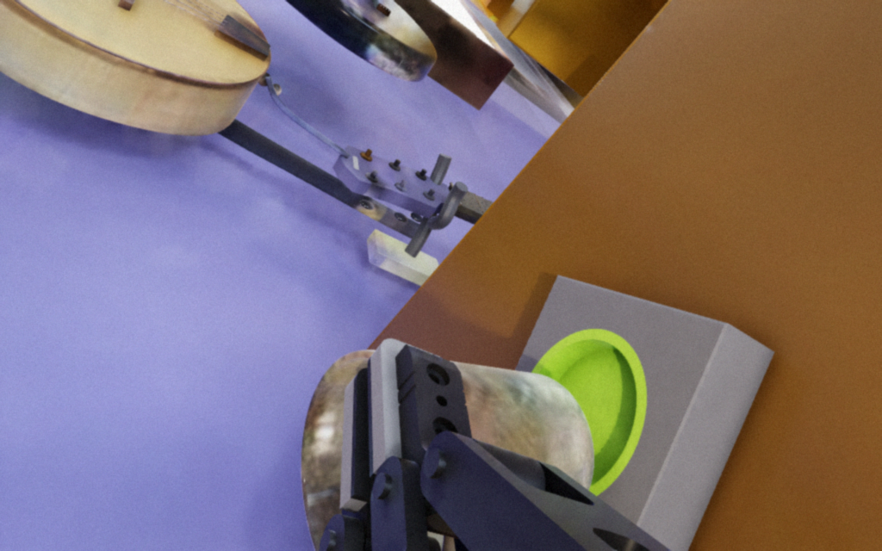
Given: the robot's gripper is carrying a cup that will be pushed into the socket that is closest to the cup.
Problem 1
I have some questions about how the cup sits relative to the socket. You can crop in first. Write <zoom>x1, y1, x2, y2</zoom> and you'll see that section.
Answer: <zoom>420, 221, 750, 551</zoom>
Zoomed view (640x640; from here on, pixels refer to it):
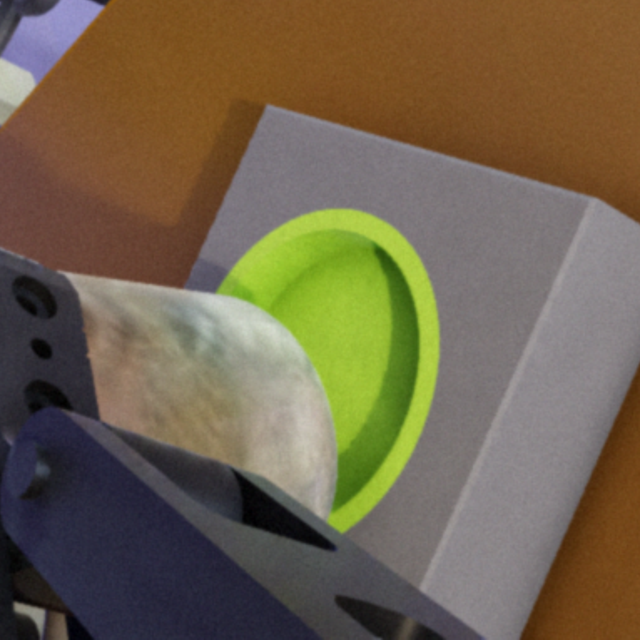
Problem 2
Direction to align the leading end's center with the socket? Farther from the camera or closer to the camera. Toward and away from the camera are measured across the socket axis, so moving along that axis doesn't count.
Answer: Farther
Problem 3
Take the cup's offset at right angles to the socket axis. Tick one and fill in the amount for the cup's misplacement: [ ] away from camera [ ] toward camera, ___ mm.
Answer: Toward camera, 4 mm
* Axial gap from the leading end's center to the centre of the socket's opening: 15 mm
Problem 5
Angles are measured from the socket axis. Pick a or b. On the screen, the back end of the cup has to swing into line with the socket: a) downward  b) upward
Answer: b
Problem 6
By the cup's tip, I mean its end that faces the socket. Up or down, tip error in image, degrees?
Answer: Up 21°
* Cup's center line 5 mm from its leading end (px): [212, 442]
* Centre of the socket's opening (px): [297, 373]
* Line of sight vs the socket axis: 44°
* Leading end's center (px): [230, 438]
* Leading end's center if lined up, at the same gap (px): [242, 351]
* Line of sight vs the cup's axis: 42°
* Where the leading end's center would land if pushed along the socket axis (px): [287, 458]
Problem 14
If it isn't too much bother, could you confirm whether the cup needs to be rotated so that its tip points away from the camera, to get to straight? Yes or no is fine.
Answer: No
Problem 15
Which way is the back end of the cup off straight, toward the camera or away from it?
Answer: Toward the camera, by 10°.
